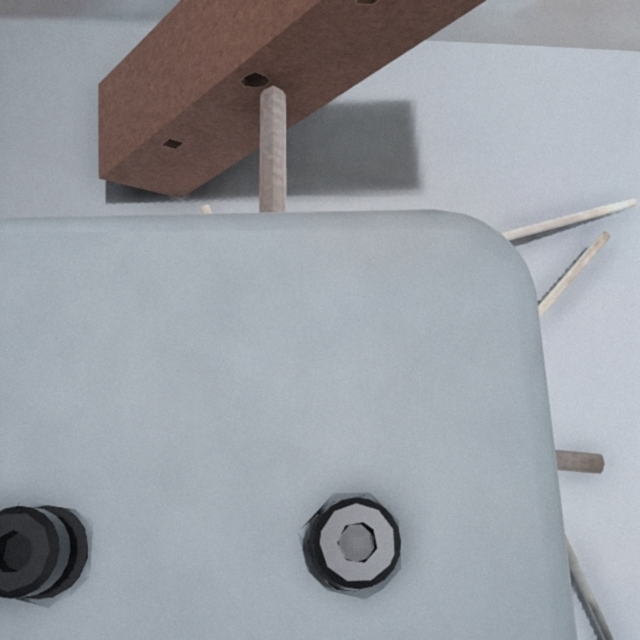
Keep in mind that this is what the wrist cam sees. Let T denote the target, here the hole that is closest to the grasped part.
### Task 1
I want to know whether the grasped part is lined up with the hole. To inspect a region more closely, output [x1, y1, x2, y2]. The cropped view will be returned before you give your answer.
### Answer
[180, 20, 350, 190]
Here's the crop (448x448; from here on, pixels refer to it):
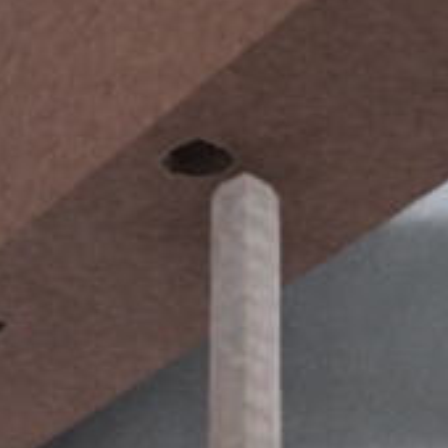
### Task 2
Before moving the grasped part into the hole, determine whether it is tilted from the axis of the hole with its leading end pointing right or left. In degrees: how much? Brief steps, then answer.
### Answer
Leading end at (245, 197)
20 mm back along its center line: (245, 356)
If it were straight, that would be at (256, 369)
The difference has a component of 10.3 px left
At about 9.62 px/mm, that's 10.3 / 9.62 = 1.1 mm
Its tail end leans asin(1.1 / 20) = 3° that way, so its leading end points right
So: Right, 3°
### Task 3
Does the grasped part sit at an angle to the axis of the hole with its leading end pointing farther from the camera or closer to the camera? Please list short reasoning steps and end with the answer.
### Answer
If it were straight, the grasped part would be seen about 60° from end-on
It's seen about 52° from end-on
Its tail end leans 60 - 52 = 8° closer to the camera, so its leading end points farther from the camera
So: Farther
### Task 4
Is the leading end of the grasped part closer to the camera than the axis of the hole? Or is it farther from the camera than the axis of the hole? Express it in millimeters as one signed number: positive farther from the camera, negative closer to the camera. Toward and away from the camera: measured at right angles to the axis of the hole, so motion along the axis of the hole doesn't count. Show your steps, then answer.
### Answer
Leading end at (245, 197), hole at (198, 161)
Gap along the axis ≈ 3.6 mm
Pushed straight in, it lands at (243, 166)
Its miss has a component of 7.5 px farther from the camera
Scale that way ≈ 5.07 px/mm
Offset = 7.5 / 5.07 = 1.5 mm
So: 1.5
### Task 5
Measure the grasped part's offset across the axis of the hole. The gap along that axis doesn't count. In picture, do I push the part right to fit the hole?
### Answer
No
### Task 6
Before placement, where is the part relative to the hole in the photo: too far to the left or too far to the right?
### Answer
It's too far to the right.
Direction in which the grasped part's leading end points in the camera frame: [-0.02, -0.93, 0.36]
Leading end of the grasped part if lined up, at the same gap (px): (199, 191)
